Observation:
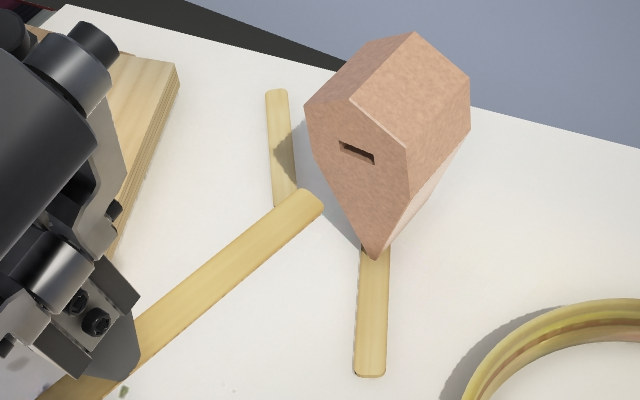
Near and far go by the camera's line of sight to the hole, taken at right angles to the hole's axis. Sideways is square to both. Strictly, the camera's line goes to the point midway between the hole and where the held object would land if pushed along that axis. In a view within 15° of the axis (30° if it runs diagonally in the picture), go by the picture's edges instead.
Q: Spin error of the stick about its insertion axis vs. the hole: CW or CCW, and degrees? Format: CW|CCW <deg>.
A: CW 22
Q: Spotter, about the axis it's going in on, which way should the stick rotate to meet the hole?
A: Counterclockwise
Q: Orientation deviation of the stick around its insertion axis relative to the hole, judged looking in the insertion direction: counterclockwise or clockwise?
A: clockwise
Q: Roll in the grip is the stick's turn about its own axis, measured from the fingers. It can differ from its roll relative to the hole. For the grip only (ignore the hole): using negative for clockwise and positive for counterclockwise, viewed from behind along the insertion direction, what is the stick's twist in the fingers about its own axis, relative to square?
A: -19°
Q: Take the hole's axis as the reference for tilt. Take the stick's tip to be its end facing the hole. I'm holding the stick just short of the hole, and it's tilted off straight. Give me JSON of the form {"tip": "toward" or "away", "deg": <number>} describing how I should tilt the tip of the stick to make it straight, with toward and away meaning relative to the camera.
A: {"tip": "toward", "deg": 8}
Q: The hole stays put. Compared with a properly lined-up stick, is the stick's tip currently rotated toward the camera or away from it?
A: The tip is rotated 8° away from the camera.
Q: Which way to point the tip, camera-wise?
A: Toward the camera.
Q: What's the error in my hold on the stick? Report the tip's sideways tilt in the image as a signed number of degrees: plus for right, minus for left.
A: 6°
